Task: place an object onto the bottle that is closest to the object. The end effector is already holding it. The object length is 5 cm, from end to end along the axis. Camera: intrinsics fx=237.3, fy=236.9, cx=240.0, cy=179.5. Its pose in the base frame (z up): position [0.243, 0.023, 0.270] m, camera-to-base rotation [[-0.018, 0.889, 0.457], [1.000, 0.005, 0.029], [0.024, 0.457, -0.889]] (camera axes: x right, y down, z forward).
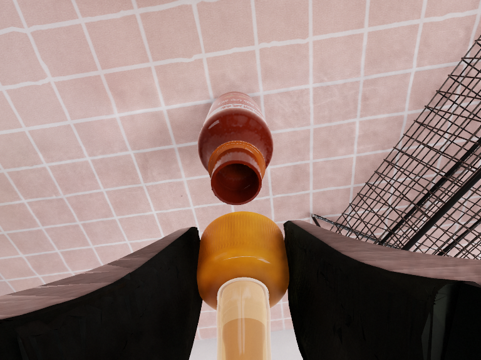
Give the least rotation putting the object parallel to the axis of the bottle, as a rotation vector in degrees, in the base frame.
[0, 0, 0]
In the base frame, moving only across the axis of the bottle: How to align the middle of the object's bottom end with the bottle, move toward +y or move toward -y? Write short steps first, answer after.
Move to the right ≈ -1.6 mm, along [-0.04, 1.00, 0.00]
Move away from the viewer ≈ -10.6 mm, along [1.00, 0.04, 0.00]
y: -1.6 × 1.0 + -10.6 × 0.04 = -2.0 mm
=> -y
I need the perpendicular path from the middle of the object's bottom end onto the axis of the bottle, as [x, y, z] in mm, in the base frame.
[-10.5, -2.0, 0.0]
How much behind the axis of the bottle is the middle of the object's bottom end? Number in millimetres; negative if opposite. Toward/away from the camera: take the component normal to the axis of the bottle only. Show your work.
Leading end at (242, 244), bottle at (236, 184)
Gap along the axis ≈ 30.0 mm
Pushed straight on, it lands at (240, 202)
Its miss has a component of 18.6 px away from the viewer
Scale that way ≈ 1.76 px/mm
Offset = 18.6 / 1.76 = 10.6 mm
=> 10.6
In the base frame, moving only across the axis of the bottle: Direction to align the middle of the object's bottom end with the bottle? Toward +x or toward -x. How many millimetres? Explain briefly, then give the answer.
Move to the right ≈ -1.6 mm, along [-0.04, 1.00, 0.00]
Move away from the viewer ≈ -10.6 mm, along [1.00, 0.04, 0.00]
x: -1.6 × -0.04 + -10.6 × 1.0 = -10.5 mm
=> -x, 10.5 mm
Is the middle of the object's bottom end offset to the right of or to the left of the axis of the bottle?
right
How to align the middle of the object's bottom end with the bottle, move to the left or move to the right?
left
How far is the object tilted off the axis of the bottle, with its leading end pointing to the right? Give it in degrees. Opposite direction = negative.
0
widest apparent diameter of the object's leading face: 83 px
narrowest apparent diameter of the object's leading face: 63 px
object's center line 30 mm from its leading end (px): (245, 321)
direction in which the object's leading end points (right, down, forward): [-0.03, -0.46, 0.89]
